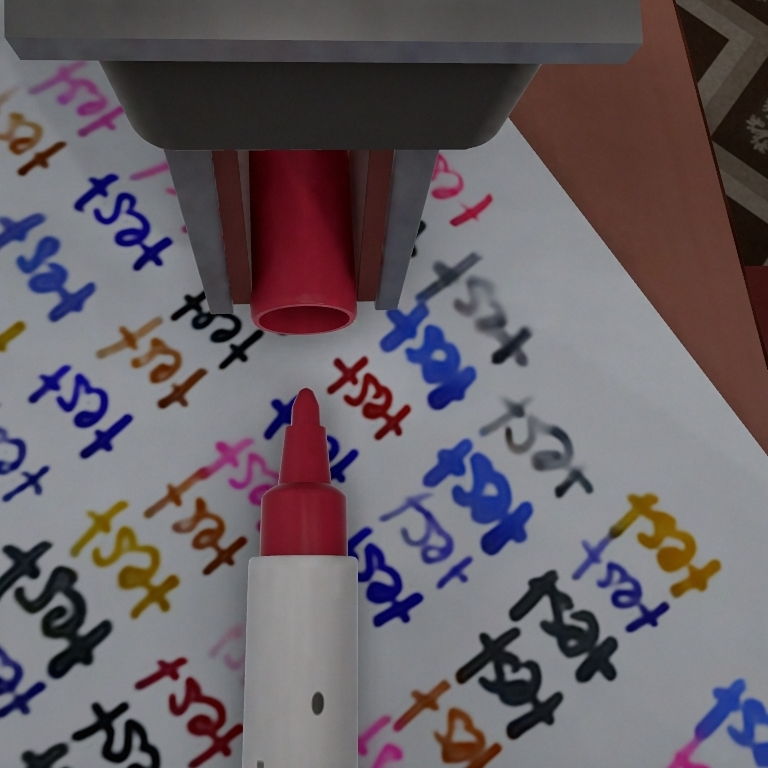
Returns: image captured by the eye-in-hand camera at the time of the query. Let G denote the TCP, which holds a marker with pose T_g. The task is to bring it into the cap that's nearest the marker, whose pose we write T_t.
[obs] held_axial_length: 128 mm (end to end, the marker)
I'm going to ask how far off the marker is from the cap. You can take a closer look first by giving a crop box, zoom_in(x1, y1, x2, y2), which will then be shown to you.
zoom_in(170, 220, 530, 580)
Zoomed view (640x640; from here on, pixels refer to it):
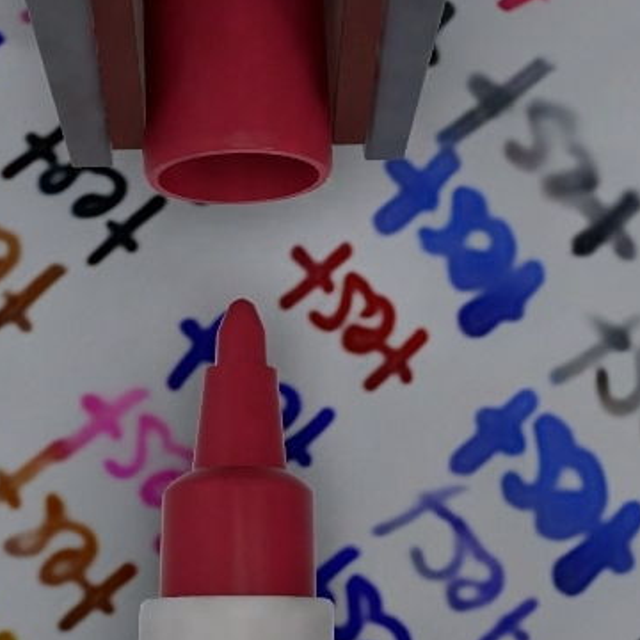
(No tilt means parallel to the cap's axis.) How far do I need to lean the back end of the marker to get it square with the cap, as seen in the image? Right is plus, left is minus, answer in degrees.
3°
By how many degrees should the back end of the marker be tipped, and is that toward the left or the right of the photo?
3°, toward the right.
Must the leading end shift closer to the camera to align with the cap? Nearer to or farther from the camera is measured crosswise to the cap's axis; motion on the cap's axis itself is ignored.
yes
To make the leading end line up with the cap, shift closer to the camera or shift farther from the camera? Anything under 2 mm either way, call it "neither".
closer
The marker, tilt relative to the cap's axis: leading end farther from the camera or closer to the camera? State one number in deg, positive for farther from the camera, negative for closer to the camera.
+1
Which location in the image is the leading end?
[242, 296]
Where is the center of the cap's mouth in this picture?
[239, 178]
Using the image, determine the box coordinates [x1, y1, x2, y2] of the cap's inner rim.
[157, 152, 319, 202]
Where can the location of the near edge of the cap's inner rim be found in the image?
[238, 152]
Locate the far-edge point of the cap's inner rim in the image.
[239, 201]
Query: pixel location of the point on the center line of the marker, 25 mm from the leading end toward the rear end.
[238, 578]
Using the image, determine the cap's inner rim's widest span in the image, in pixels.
162 px
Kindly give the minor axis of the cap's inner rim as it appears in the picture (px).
49 px
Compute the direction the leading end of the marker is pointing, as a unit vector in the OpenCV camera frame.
[-0.01, -0.97, 0.24]
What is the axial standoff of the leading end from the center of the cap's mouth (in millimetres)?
9 mm
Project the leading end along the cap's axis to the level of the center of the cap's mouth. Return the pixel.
[238, 203]
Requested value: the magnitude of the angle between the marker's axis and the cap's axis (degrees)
3 degrees
